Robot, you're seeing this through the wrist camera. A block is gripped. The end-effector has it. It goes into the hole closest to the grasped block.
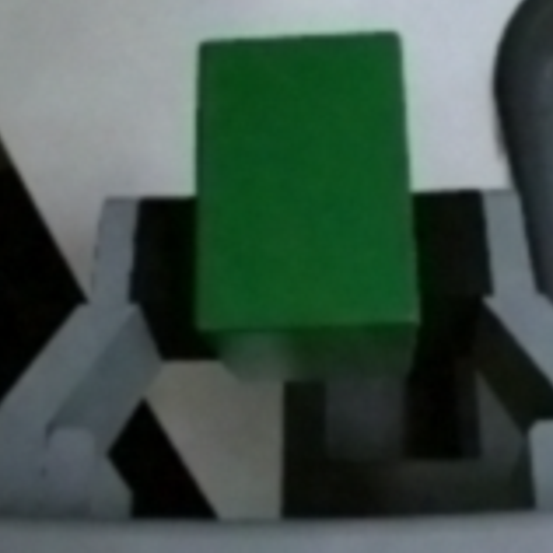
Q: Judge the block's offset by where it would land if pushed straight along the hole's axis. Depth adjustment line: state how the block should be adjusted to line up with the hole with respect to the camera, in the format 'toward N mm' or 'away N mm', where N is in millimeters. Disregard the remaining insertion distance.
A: away 3.8 mm
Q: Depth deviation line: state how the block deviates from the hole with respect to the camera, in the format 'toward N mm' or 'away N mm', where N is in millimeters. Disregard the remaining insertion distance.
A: toward 3.8 mm
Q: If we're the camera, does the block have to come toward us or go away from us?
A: away from us
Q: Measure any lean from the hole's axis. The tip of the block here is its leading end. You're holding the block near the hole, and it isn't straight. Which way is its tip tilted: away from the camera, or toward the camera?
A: away
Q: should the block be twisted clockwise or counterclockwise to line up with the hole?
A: clockwise
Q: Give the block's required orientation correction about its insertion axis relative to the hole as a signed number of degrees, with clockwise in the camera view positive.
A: 2°
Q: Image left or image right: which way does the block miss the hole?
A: Image left
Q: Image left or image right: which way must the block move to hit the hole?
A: Image right
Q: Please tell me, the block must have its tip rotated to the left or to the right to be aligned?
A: To the left.
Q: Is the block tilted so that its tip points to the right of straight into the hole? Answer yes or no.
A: yes
